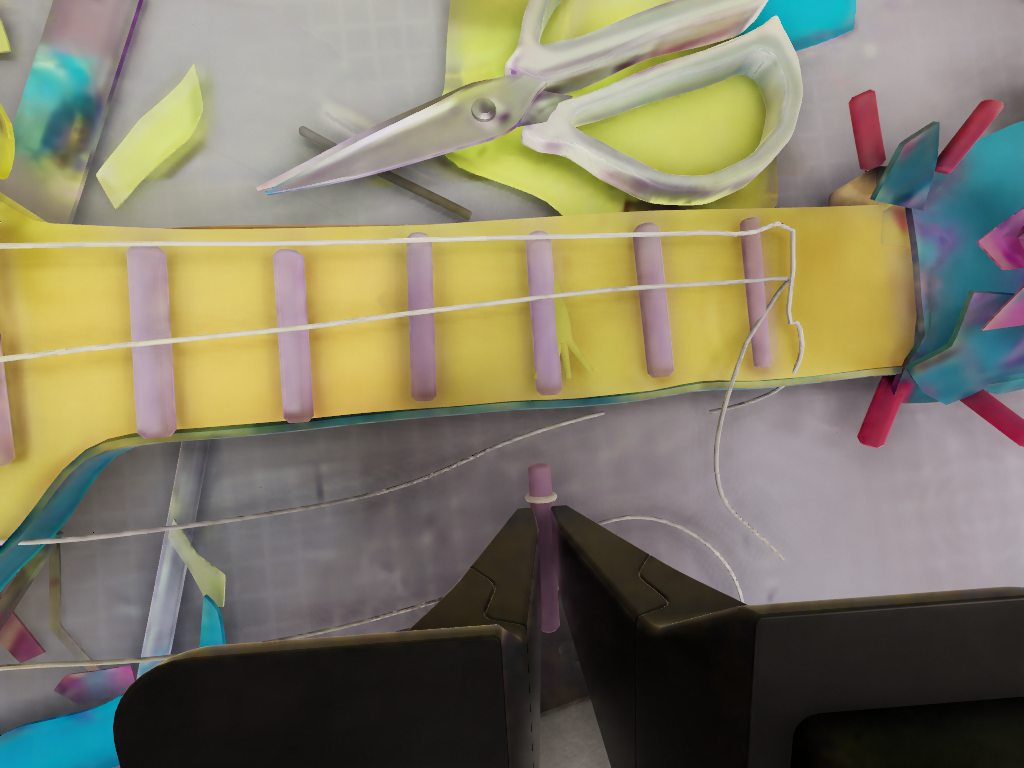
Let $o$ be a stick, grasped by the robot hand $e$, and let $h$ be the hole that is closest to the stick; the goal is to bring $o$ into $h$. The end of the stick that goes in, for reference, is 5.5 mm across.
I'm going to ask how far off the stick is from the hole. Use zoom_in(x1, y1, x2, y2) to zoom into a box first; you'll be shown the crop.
zoom_in(430, 510, 630, 710)
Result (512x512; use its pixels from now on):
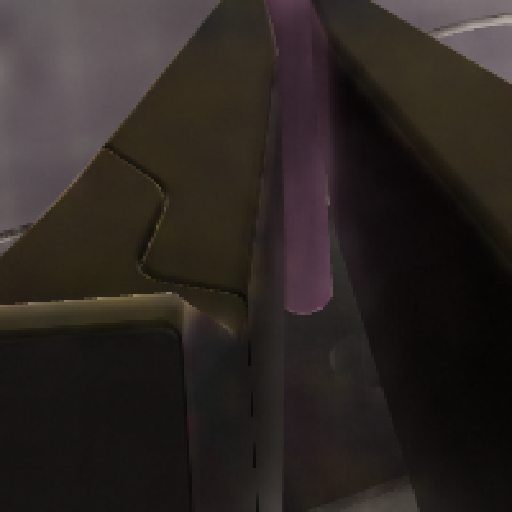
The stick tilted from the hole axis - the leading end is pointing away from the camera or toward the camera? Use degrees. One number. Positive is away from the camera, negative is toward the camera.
1
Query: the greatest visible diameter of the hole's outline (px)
93 px
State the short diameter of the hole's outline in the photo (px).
55 px
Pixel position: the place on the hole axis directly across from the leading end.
[372, 313]
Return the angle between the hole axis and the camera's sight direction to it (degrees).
60°
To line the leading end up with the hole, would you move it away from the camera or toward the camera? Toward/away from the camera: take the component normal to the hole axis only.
Toward
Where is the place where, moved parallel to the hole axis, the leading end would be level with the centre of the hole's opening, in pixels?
[306, 345]
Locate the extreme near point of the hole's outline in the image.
[378, 387]
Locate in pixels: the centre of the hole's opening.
[374, 358]
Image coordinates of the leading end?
[303, 302]
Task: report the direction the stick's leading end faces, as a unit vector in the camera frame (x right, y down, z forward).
[0.06, 1.00, -0.02]
